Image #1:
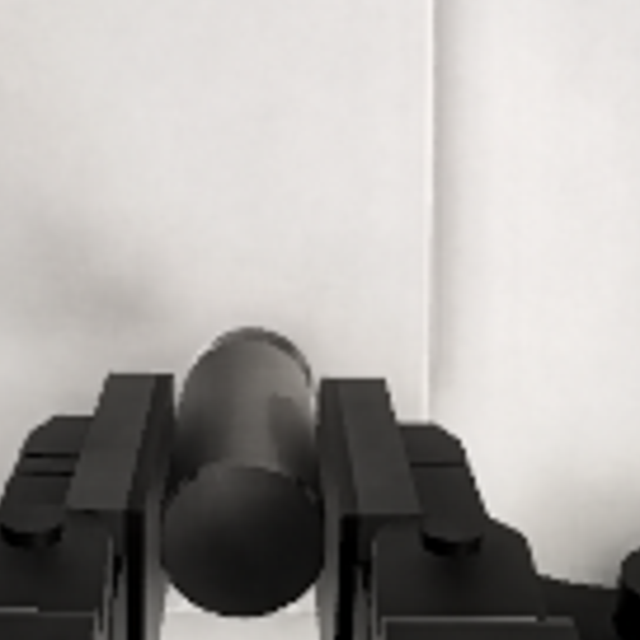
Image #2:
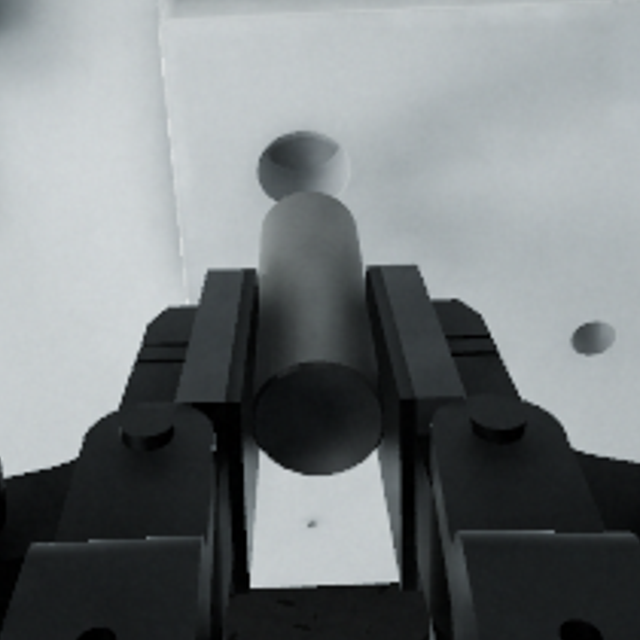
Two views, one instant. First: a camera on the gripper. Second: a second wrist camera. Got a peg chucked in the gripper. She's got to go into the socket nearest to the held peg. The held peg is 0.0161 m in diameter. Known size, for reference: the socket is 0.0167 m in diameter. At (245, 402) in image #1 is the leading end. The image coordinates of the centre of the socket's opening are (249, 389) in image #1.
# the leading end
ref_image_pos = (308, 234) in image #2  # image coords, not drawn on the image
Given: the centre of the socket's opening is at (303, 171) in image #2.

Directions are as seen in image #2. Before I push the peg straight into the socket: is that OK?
No. Swing the peg's rear end 10° to the far side, pivoting on its leading end. Then push it straight in.
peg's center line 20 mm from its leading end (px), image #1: (244, 449)
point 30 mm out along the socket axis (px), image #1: (243, 412)
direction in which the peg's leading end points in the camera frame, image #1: [0.04, -0.09, 0.99]
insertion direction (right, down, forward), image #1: [0.06, 0.08, 1.00]
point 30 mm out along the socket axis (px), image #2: (312, 274)
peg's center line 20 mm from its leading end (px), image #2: (312, 295)
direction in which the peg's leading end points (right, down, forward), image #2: [0.01, -0.31, 0.95]
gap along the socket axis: 19.3 mm
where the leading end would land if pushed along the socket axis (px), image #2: (303, 171)
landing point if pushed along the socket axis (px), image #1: (249, 388)
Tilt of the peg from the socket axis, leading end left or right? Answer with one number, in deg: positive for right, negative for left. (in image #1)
-1
